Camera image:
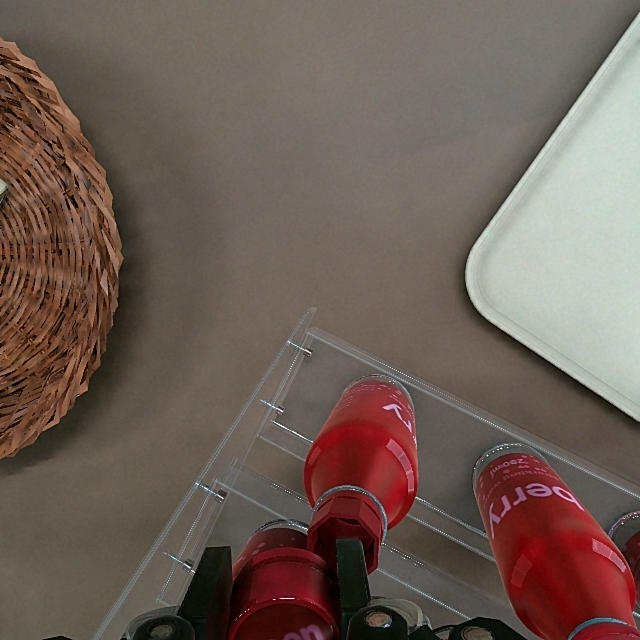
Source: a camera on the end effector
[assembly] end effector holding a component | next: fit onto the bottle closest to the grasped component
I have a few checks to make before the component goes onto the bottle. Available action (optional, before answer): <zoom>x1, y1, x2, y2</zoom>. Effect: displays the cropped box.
<zoom>190, 400, 430, 640</zoom>
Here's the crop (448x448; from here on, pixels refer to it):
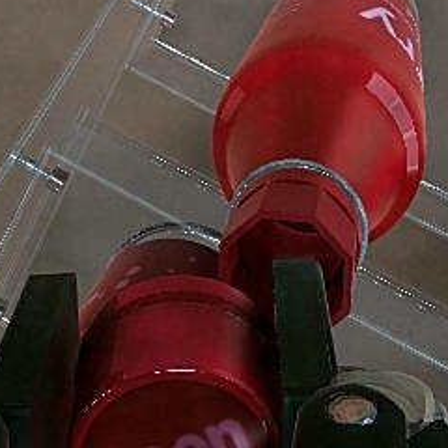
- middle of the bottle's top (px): (284, 277)
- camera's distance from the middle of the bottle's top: 18.3 cm
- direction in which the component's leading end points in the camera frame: [-0.03, -0.21, 0.98]
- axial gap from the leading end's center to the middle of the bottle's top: 0.0265 m
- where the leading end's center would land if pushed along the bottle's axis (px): (215, 277)
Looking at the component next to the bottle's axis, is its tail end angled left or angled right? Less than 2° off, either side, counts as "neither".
right
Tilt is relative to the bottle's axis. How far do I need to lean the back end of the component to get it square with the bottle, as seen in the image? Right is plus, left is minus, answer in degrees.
-13°
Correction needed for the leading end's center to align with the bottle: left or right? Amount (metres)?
right, 0.0109 m
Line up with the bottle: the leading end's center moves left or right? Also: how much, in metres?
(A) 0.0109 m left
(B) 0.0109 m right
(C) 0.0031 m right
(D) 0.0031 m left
B
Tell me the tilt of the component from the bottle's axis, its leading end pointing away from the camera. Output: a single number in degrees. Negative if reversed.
-5
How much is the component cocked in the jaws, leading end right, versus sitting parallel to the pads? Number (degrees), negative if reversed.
0
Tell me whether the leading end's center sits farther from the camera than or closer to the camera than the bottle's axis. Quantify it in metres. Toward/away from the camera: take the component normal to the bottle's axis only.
farther, 0.0043 m
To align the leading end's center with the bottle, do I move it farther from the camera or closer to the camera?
closer
